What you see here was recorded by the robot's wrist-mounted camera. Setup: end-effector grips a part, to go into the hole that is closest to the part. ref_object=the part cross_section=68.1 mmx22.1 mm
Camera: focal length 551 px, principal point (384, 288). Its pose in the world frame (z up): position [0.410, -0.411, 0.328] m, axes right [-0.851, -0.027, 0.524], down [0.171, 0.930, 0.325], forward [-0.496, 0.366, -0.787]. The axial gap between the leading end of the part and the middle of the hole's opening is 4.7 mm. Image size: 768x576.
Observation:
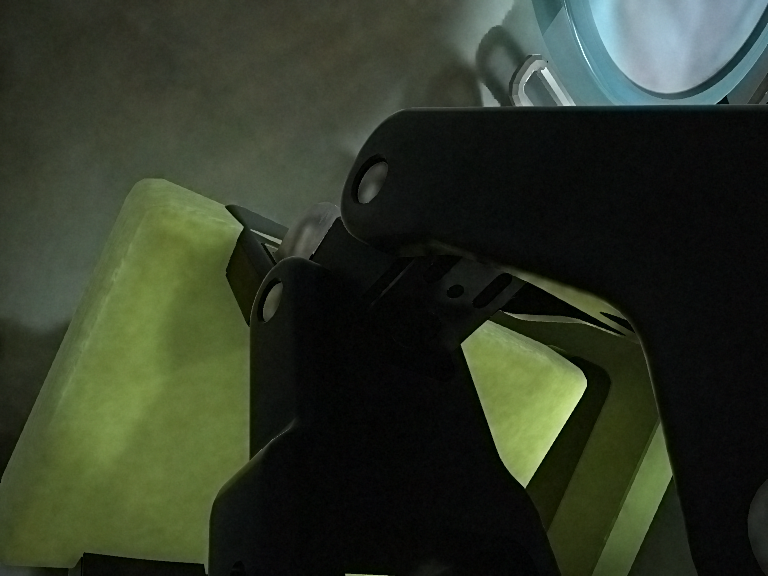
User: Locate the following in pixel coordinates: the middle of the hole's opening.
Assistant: (524, 473)

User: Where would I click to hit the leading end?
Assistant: (507, 464)

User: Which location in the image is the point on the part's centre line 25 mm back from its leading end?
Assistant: (442, 449)

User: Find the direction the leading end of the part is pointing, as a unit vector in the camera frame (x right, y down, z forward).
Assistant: [0.78, 0.32, 0.54]

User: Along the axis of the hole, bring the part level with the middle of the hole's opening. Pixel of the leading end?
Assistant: (517, 465)

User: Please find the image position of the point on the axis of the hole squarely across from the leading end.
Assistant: (514, 472)

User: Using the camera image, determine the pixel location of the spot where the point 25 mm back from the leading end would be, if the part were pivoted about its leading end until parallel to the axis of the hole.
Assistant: (446, 455)

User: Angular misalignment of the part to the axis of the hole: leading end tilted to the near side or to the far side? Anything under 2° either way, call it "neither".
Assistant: near side

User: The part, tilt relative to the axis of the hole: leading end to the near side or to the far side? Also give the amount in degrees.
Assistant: 4° to the near side

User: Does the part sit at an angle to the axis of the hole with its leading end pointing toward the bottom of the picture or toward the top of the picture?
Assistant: down

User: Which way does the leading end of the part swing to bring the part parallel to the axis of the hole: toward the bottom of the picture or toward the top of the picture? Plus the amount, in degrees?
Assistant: 3° up

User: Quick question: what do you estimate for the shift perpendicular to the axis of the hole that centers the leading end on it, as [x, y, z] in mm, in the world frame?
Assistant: [0.2, 0.4, 3.1]

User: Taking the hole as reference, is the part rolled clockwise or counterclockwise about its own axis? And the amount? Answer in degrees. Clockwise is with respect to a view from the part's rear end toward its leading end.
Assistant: 8° clockwise

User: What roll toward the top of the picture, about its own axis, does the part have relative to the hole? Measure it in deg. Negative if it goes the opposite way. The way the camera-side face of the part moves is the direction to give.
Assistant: -8

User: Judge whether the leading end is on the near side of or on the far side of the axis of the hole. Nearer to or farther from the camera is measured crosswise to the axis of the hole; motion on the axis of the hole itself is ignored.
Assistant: far side

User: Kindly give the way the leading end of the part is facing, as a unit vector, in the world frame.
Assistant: [-0.87, 0.48, 0.08]

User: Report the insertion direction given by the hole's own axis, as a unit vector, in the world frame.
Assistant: [-0.89, 0.46, 0.00]
